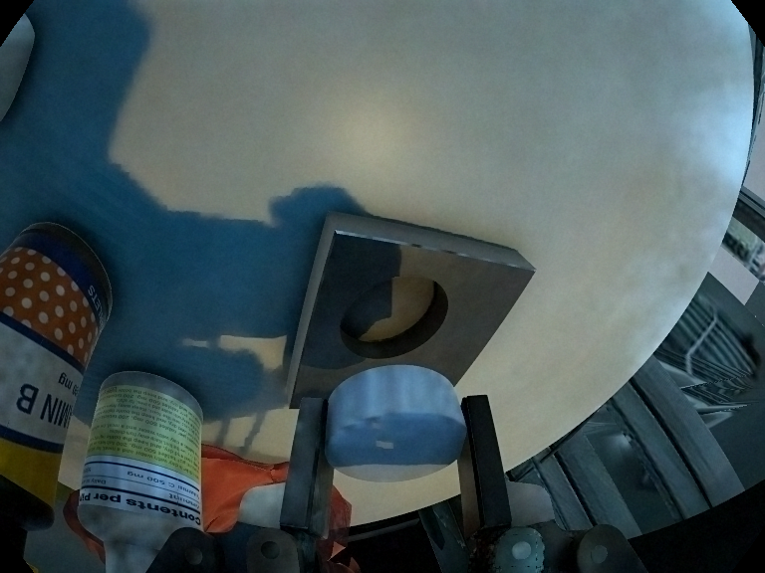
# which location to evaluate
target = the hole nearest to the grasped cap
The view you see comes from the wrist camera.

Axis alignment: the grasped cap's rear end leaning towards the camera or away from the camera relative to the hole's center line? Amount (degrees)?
Towards, 12 degrees
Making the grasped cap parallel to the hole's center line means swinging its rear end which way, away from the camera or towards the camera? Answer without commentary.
Away
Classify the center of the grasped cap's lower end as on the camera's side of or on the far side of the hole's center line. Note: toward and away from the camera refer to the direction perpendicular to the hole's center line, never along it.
Far side
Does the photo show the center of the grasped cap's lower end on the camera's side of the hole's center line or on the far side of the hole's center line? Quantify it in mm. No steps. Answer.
Far side, 2.7 mm
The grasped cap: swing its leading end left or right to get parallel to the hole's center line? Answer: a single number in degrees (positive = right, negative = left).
-9
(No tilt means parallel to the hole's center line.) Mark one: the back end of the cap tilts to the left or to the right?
left
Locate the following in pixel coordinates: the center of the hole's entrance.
(396, 321)
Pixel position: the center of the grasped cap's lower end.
(392, 410)
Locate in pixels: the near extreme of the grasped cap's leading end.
(374, 367)
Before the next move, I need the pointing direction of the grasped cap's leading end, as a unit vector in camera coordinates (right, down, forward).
[-0.08, -0.50, 0.86]
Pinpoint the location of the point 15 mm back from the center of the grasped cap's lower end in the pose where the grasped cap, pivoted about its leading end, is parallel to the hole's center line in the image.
(408, 454)
